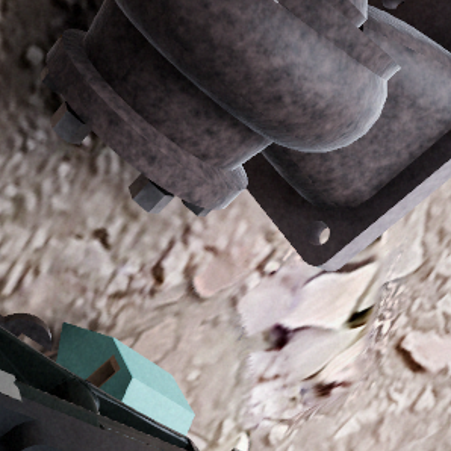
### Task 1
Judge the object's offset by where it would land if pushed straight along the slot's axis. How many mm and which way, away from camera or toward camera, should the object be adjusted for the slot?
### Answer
5.8 mm away from the camera.

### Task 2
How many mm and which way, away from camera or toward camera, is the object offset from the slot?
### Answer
5.8 mm toward the camera.

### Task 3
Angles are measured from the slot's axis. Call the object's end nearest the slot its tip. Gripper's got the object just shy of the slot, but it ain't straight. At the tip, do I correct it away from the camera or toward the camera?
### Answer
Away
